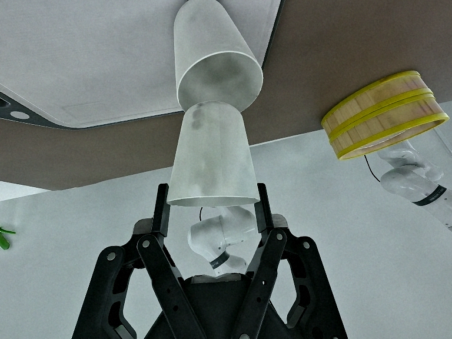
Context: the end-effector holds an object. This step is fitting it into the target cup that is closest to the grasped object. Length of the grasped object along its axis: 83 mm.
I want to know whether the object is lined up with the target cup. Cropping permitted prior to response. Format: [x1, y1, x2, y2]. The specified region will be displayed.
[110, 10, 330, 230]
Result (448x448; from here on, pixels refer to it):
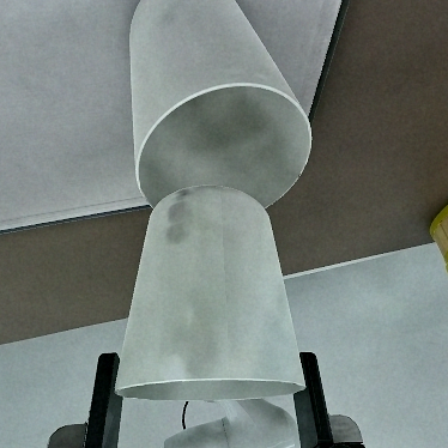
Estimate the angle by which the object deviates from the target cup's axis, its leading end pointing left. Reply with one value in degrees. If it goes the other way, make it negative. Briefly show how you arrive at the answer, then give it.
Leading end at (210, 221)
50 mm back along its center line: (211, 318)
If it were straight, that would be at (236, 315)
The difference has a component of 24.2 px left
At about 2.24 px/mm, that's 24.2 / 2.24 = 10.8 mm
Its tail end leans asin(10.8 / 50) = 12° that way, so its leading end points right
Final answer: -12
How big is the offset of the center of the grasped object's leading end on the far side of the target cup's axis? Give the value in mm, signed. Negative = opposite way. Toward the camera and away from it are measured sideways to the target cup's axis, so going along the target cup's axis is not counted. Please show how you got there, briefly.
Leading end at (210, 221), target cup at (226, 171)
Gap along the axis ≈ 8.0 mm
Pushed straight in, it lands at (206, 207)
Its miss has a component of 29.1 px farther from the camera
Scale that way ≈ 1.44 px/mm
Offset = 29.1 / 1.44 = 20.2 mm
Final answer: 20.2
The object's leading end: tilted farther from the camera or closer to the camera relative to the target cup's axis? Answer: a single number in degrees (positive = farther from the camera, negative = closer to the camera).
3
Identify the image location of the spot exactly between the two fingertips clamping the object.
(212, 343)
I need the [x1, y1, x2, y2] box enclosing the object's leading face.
[154, 182, 264, 249]
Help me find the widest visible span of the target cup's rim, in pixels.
176 px
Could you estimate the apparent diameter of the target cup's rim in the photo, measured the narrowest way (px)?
127 px
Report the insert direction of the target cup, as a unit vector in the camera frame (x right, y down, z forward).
[-0.25, -0.93, 0.27]
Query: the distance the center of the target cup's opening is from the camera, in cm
15.7 cm
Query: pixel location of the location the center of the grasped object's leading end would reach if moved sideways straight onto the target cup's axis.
(230, 186)
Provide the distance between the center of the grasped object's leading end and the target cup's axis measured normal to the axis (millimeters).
24.2 mm
